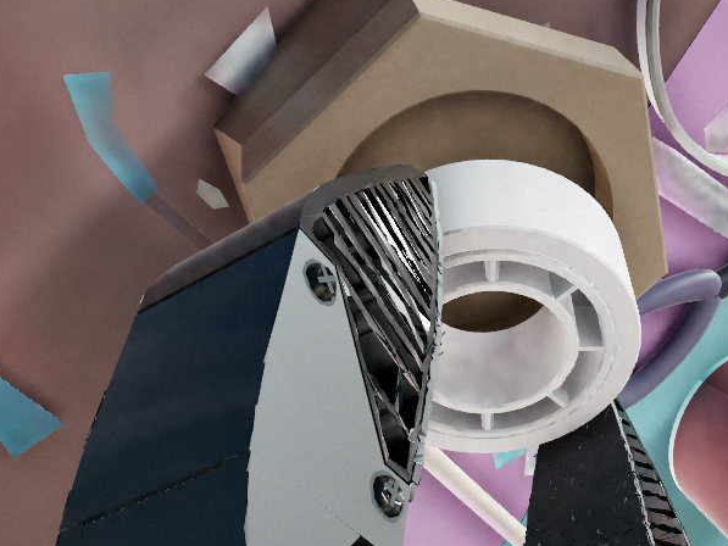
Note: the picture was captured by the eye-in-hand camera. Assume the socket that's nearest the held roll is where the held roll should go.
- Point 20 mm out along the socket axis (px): [493, 281]
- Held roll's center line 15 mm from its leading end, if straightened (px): [501, 319]
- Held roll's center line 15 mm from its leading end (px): [488, 330]

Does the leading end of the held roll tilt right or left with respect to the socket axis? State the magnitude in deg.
11° right

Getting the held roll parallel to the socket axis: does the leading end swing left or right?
Left

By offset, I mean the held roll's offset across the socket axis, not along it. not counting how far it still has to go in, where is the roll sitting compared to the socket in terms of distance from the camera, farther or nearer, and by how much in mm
farther, 3.2 mm

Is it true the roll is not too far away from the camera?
No
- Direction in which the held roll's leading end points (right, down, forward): [-0.07, -0.61, 0.79]
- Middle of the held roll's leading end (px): [484, 277]

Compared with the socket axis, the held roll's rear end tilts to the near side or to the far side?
Far side
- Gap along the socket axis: 12.3 mm
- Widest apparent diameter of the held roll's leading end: 280 px
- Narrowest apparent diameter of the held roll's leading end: 219 px
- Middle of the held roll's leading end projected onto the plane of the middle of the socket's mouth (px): [472, 247]
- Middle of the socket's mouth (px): [471, 232]
